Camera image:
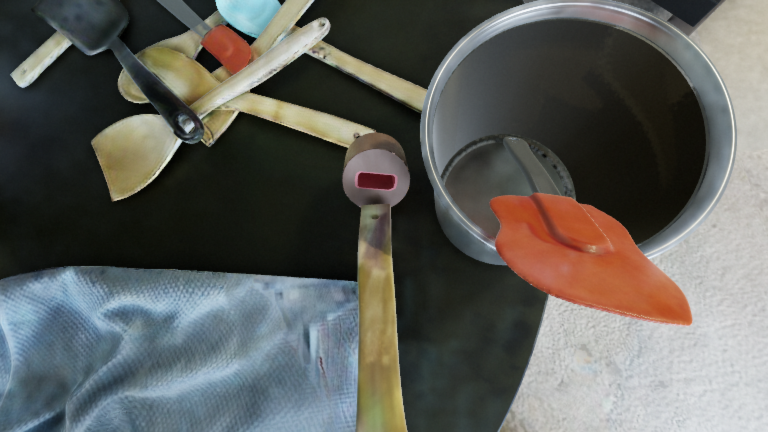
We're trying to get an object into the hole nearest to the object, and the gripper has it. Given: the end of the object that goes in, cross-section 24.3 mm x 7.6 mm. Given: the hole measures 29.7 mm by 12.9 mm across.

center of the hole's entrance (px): (376,181)
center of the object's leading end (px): (375,206)
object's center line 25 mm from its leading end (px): (376,223)
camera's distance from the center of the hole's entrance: 26.1 cm
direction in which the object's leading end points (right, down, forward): [-0.03, -0.51, 0.86]
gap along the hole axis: 5.2 mm
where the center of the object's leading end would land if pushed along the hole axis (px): (375,203)
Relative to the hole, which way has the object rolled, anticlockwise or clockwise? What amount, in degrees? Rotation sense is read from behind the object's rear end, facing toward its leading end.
10 degrees anticlockwise
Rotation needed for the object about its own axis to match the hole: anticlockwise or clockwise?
clockwise
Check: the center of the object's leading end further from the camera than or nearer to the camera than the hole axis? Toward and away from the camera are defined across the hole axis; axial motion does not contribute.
further
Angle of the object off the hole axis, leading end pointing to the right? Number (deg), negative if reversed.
0
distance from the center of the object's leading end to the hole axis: 20.2 mm
